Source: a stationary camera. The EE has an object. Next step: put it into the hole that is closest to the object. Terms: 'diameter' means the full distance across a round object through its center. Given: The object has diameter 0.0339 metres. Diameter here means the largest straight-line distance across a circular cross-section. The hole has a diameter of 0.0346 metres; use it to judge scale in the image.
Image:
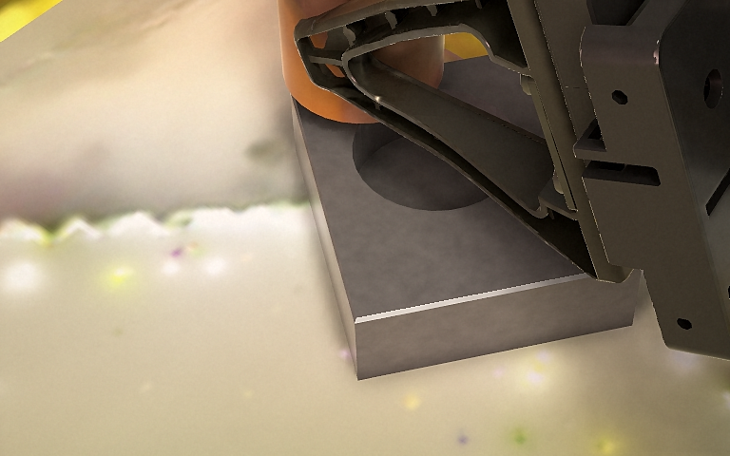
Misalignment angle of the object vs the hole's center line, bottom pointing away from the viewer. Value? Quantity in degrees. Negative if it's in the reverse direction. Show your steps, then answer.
If it were straight, the object would be seen about 46° from end-on
It's seen about 47° from end-on
Its top leans 47 - 46 = 1° away from the viewer, so its bottom points toward the viewer
Answer: -1
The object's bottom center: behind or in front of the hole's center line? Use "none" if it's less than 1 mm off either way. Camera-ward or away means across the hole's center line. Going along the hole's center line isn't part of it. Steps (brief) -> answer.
Bottom at [363, 66], hole at [435, 147]
Gap along the axis ≈ 7.4 mm
Pushed straight in, it lands at [364, 91]
Its miss has a component of 57.6 px away from the viewer
Scale that way ≈ 3.39 px/mm
Offset = 57.6 / 3.39 = 17.0 mm
Answer: Behind
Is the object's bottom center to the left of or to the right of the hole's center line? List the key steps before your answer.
Bottom at [363, 66], hole at [435, 147]
Gap along the axis ≈ 7.4 mm
Pushed straight in, it lands at [364, 91]
Its miss has a component of 70.3 px to the left
Scale that way ≈ 4.74 px/mm
Offset = 70.3 / 4.74 = 14.8 mm
Answer: Left
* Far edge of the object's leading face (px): [363, 13]
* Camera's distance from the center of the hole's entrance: 32.7 cm
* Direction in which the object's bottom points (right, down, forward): [0.02, 0.66, 0.75]
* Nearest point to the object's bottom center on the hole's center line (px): [435, 122]
